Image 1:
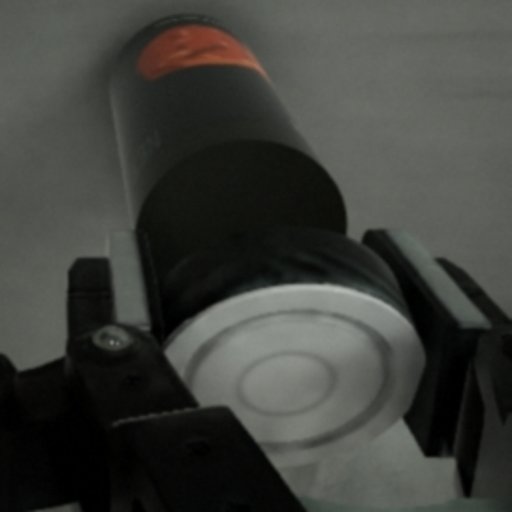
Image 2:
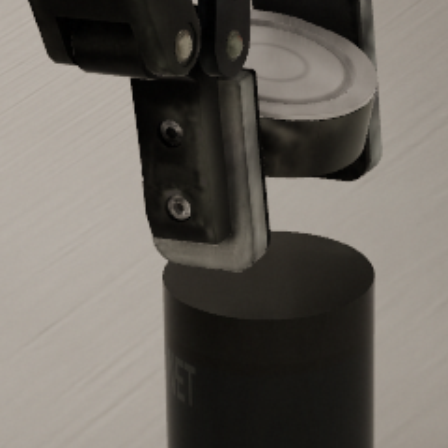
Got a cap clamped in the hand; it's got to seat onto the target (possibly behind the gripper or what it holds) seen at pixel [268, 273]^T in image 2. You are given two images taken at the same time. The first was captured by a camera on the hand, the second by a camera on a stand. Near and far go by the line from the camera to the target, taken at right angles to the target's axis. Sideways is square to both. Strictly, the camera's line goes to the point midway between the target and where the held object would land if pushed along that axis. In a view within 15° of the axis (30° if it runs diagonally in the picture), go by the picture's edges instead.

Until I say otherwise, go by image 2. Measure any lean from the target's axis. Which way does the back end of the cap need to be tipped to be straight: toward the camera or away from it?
The back end needs to be tipped away from the camera.

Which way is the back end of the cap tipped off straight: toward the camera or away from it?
The back end is tipped toward the camera.

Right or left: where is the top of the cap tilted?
right

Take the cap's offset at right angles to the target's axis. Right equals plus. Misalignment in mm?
-2 mm

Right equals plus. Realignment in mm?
2 mm

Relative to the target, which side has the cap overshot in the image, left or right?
Left
